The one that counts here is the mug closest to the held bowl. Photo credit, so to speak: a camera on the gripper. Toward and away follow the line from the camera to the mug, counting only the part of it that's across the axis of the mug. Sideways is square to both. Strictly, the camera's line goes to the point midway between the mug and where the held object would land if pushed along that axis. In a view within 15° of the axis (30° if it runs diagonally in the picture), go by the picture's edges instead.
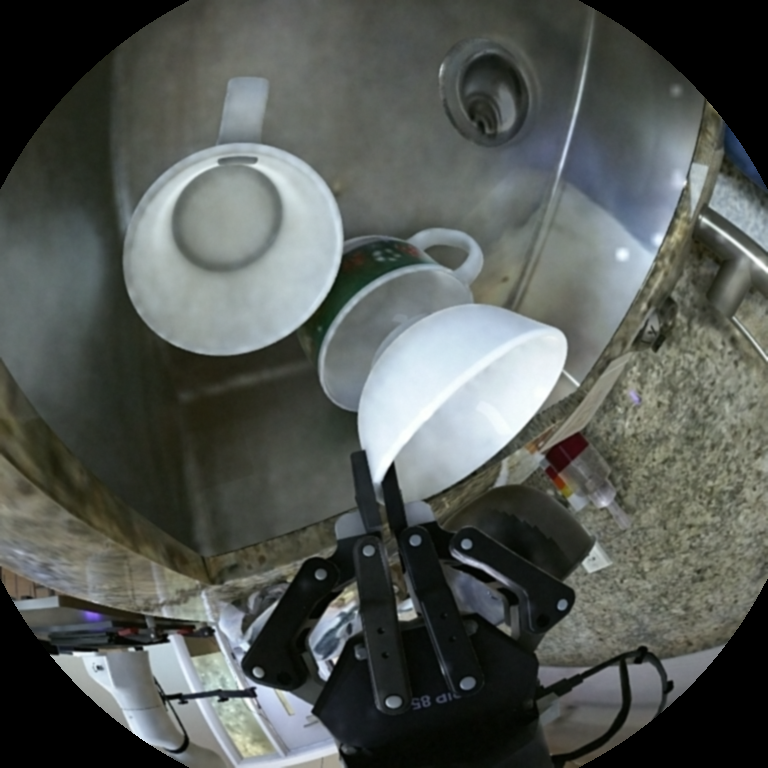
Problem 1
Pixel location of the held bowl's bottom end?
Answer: (415, 355)
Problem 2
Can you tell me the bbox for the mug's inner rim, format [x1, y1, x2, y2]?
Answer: [324, 270, 472, 410]
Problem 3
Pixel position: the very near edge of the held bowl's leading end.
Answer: (392, 329)
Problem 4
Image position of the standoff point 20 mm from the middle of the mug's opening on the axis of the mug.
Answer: (423, 369)
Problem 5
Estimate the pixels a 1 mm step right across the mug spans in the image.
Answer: 1.5
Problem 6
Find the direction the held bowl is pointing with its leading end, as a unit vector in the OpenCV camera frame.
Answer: [-0.49, -0.65, 0.58]
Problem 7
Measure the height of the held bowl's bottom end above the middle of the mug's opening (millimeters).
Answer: 12.4
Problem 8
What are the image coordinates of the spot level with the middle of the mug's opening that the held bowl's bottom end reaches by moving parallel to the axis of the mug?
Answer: (404, 343)
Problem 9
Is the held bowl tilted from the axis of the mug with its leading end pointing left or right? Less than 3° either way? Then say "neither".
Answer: neither
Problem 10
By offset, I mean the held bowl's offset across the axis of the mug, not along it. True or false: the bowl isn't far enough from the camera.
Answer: True
